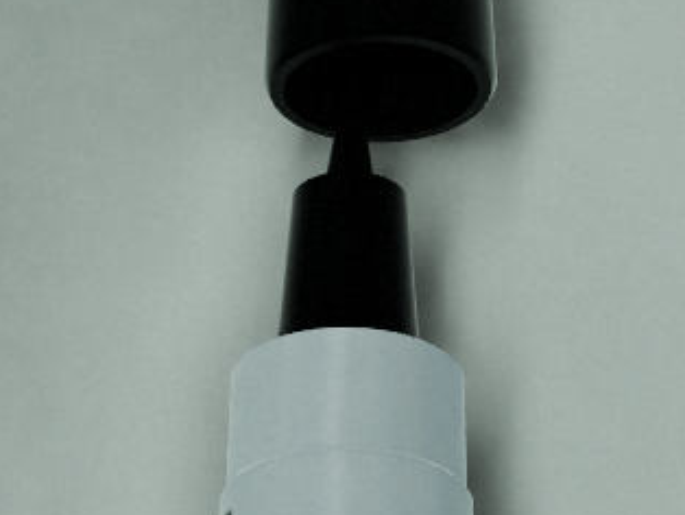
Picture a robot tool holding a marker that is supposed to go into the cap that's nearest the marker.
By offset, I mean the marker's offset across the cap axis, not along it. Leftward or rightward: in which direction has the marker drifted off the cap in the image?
Leftward
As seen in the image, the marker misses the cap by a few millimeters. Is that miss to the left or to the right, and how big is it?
To the left, 2.1 mm
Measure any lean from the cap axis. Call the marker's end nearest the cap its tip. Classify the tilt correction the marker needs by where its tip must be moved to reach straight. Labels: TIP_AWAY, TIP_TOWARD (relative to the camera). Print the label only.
TIP_TOWARD
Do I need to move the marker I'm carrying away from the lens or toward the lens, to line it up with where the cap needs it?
I need to move it toward the lens.
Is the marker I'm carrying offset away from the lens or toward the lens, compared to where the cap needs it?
It's offset away from the lens.
